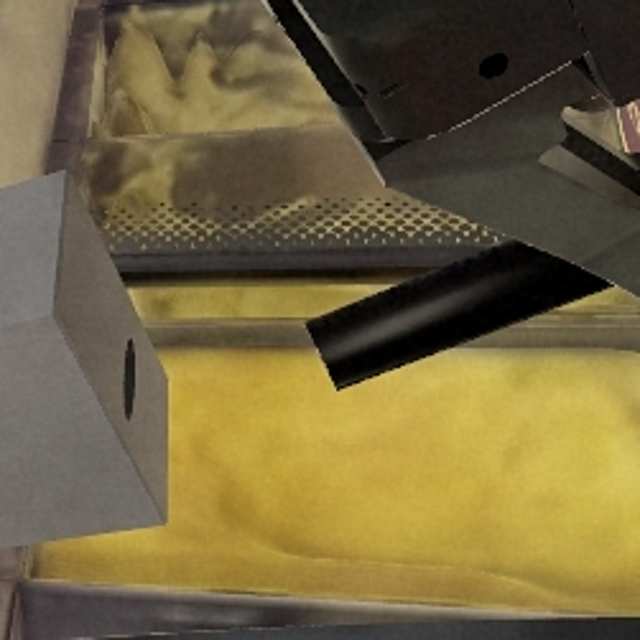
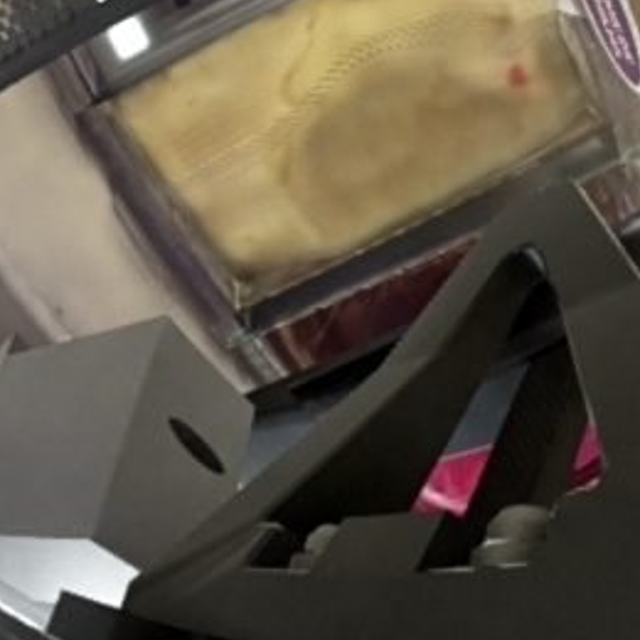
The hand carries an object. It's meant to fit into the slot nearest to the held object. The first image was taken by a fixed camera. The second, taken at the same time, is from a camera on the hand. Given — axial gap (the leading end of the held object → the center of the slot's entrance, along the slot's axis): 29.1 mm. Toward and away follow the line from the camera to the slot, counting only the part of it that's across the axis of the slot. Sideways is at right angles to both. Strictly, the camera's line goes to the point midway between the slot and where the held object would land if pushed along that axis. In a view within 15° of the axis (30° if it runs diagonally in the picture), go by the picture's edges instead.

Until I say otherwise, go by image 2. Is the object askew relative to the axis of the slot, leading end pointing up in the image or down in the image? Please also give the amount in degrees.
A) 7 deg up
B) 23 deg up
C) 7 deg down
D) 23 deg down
C
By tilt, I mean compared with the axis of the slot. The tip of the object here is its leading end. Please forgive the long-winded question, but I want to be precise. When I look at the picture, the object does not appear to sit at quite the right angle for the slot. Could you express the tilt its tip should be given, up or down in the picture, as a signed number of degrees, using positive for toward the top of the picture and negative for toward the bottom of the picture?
+7°
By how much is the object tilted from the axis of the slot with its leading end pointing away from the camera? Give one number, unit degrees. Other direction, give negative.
12
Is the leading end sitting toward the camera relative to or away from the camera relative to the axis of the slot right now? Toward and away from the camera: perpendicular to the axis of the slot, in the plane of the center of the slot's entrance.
away
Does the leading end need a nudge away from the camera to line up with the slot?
no
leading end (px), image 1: [319, 355]
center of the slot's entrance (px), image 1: [129, 378]
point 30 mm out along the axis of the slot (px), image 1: [320, 340]
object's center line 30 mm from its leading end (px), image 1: [522, 277]
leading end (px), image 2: [319, 411]
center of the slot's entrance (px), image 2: [197, 447]
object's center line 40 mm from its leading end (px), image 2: [499, 335]
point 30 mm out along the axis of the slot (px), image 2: [322, 426]
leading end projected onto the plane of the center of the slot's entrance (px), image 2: [200, 433]
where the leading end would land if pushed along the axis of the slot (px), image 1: [136, 391]
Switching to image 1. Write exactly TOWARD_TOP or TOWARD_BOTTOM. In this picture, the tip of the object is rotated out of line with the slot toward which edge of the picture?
TOWARD_BOTTOM
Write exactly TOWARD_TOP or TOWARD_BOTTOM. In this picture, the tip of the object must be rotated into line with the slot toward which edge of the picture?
TOWARD_TOP
